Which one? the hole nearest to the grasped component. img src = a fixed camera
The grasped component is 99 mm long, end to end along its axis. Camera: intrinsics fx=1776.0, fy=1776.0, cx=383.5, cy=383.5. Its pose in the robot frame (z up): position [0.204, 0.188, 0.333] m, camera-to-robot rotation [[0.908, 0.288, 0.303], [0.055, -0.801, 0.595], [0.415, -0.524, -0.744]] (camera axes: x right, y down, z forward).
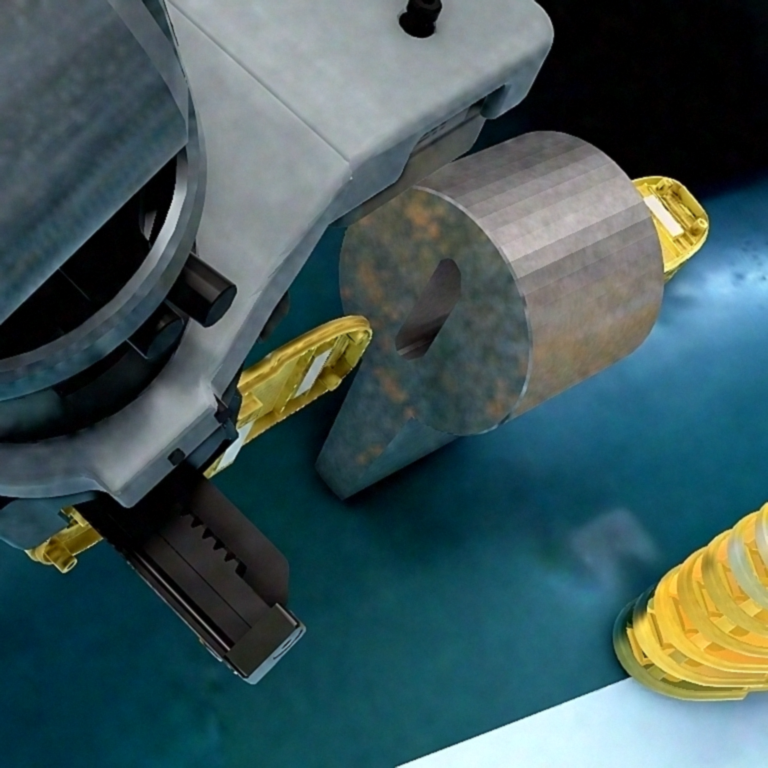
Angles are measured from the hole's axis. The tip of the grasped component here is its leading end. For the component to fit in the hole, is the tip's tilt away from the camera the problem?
Yes
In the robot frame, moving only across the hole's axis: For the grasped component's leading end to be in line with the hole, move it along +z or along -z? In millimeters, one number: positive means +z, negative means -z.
8.8
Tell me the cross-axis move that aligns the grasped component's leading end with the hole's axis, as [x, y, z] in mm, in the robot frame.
[2.8, -2.9, 8.8]
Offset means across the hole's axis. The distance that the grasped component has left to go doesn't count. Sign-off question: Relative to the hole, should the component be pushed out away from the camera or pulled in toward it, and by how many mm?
In toward the camera, 9.7 mm
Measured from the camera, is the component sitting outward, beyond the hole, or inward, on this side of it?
Outward
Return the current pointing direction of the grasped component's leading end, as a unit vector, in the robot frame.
[0.65, 0.76, -0.01]
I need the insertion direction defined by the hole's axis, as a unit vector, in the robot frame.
[0.73, 0.69, 0.00]
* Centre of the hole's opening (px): (429, 313)
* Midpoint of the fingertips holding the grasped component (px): (171, 451)
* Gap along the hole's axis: 15.0 mm
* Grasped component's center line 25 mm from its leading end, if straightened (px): (279, 378)
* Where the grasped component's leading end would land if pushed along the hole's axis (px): (403, 321)
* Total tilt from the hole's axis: 6 degrees
